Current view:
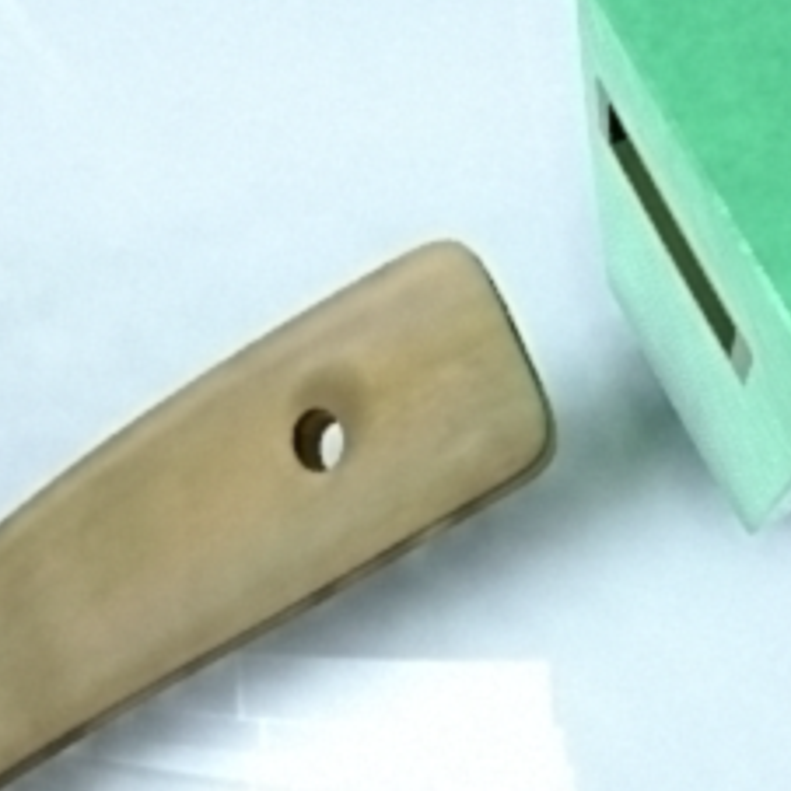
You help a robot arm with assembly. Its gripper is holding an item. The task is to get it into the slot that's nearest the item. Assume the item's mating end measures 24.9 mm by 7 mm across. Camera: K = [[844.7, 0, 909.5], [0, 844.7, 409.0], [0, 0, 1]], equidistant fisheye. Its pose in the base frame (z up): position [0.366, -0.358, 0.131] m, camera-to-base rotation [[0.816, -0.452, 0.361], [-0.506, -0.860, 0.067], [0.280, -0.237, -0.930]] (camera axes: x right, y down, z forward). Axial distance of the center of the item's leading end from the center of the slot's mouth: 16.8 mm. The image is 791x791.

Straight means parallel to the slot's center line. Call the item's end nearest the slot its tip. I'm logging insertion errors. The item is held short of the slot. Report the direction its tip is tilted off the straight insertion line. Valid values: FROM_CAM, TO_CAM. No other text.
TO_CAM
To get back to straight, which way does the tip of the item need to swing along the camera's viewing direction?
Away from the camera
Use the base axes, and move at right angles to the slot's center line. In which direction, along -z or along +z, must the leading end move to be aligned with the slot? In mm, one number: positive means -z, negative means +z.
-6
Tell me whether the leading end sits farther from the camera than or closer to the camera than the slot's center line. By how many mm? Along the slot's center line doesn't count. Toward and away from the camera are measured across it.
Farther, 5 mm
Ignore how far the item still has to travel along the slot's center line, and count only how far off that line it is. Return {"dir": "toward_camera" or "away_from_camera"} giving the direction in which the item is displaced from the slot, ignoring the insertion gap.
{"dir": "away_from_camera"}
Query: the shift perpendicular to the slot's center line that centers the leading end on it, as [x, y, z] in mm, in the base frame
[0.0, 1.1, 5.7]
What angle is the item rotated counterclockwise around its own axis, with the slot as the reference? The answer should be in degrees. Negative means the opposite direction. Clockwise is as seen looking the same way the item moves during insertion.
-4.0
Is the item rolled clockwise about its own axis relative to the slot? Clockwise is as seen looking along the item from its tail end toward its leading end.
Yes
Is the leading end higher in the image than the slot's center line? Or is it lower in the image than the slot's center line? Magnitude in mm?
Lower, 3 mm
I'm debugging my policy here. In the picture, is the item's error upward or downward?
Downward
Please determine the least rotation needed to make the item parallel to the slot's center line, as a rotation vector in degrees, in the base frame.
[0, 2, 1]
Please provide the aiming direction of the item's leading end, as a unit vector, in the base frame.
[1.00, 0.00, 0.03]
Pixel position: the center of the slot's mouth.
(666, 226)
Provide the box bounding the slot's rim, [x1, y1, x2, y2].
[607, 97, 737, 359]
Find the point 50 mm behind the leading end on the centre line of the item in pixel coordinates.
(129, 567)
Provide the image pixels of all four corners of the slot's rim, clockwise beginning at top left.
(607, 97), (737, 328), (730, 359), (610, 145)
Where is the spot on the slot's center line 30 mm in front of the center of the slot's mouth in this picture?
(379, 374)
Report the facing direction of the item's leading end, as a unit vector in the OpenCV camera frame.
[0.82, -0.46, 0.33]
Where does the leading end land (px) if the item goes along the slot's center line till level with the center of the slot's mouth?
(670, 260)
